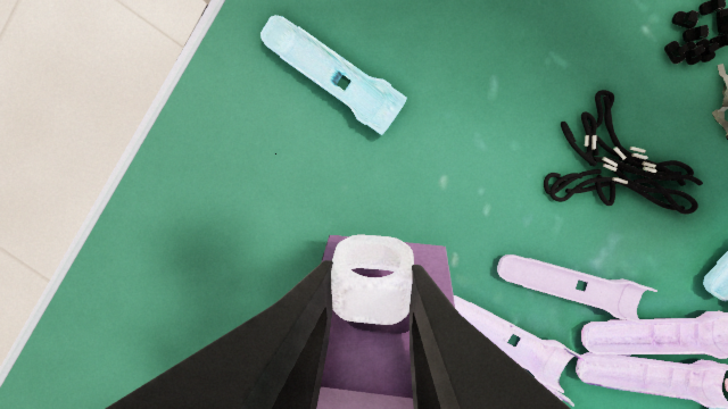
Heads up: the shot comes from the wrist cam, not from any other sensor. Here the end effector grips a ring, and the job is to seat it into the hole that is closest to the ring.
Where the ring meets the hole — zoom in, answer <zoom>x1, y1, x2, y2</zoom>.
<zoom>260, 169, 500, 409</zoom>
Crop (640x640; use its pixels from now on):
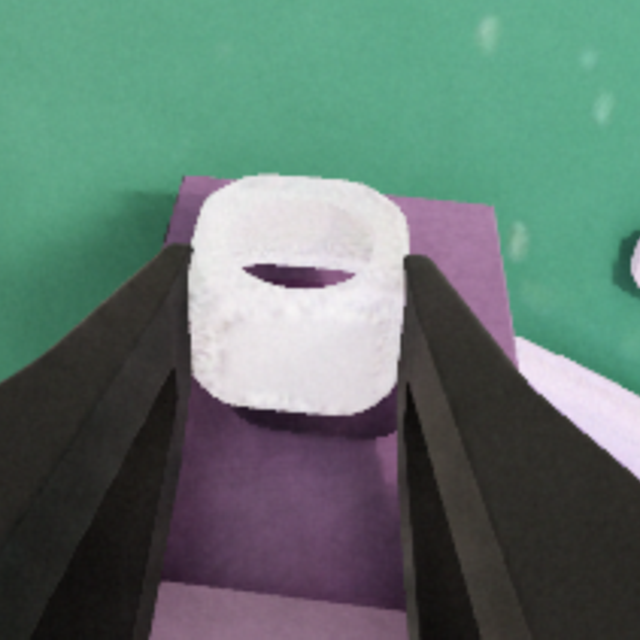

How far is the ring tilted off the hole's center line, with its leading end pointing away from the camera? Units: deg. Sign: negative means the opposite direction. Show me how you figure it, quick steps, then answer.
If it were straight, the ring would be seen about 44° from end-on
It's seen about 44° from end-on
Its rear end leans 44 - 44 = 0°
Answer: 0

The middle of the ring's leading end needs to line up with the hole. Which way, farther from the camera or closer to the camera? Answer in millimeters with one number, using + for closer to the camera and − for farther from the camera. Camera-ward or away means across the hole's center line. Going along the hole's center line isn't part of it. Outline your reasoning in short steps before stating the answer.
Leading end at (296, 329), hole at (319, 351)
Gap along the axis ≈ 14.2 mm
Pushed straight in, it lands at (290, 402)
Its miss has a component of 53.7 px closer to the camera
Scale that way ≈ 5.53 px/mm
Offset = 53.7 / 5.53 = 9.7 mm
Answer: -9.7

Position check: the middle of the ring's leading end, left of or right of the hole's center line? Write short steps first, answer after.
Leading end at (296, 329), hole at (319, 351)
Gap along the axis ≈ 14.2 mm
Pushed straight in, it lands at (290, 402)
Its miss has a component of 24.6 px left
Scale that way ≈ 7.06 px/mm
Offset = 24.6 / 7.06 = 3.5 mm
Answer: Left

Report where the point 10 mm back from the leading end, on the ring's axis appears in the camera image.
(299, 271)

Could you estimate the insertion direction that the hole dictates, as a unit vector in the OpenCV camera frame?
[-0.05, 0.85, 0.53]

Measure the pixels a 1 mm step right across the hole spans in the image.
6.9
